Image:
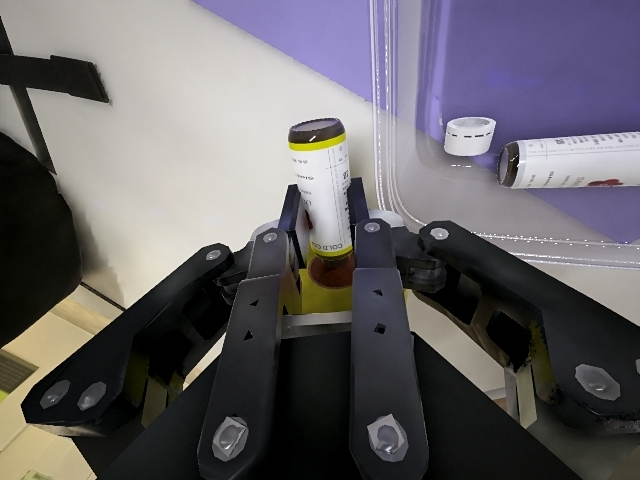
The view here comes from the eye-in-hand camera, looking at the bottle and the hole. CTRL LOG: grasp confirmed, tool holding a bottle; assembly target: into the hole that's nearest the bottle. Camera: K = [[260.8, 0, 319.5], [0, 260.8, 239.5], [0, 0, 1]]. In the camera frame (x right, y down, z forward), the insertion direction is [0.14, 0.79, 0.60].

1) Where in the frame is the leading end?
(335, 257)

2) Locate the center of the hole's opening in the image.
(336, 266)

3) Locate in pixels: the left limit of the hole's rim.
(310, 270)

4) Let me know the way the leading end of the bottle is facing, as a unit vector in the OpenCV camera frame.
[0.16, 0.81, 0.57]

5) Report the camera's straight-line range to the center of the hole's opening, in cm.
14.5 cm

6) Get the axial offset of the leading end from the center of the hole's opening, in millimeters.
3.2 mm

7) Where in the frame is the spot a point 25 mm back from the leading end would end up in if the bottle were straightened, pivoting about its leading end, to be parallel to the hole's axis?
(330, 220)

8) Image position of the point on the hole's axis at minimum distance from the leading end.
(336, 262)

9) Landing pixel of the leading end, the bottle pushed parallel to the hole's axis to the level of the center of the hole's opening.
(336, 261)

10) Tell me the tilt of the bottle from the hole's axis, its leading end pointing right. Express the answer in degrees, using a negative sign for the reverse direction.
+1

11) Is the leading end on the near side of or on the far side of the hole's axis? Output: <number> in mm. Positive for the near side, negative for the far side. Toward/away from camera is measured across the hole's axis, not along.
-4.0

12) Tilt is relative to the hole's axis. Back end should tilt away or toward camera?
toward

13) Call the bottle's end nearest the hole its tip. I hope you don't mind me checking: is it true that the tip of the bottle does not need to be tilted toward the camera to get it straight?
Yes
